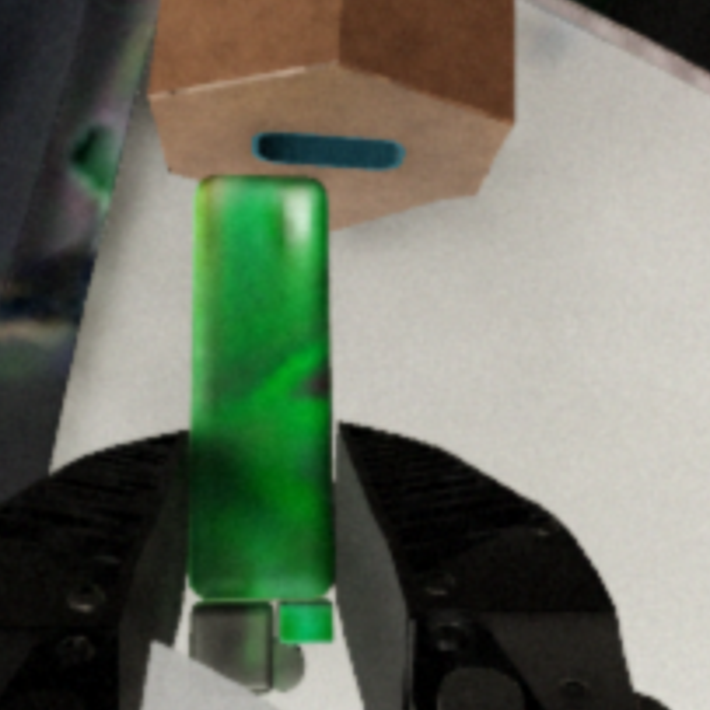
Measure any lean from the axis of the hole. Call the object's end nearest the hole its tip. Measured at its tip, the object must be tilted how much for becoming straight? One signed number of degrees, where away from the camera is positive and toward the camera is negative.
+4.1°
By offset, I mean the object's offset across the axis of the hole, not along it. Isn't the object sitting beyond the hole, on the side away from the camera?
No
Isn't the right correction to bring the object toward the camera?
No
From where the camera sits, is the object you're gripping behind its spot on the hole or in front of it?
In front
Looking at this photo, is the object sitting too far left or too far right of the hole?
It's sitting too far left.
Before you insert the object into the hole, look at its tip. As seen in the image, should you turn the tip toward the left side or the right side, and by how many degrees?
The right side, 3.9 degrees
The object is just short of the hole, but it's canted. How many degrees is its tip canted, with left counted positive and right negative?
+3.9°
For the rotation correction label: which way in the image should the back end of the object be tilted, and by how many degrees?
Left, 3.9°
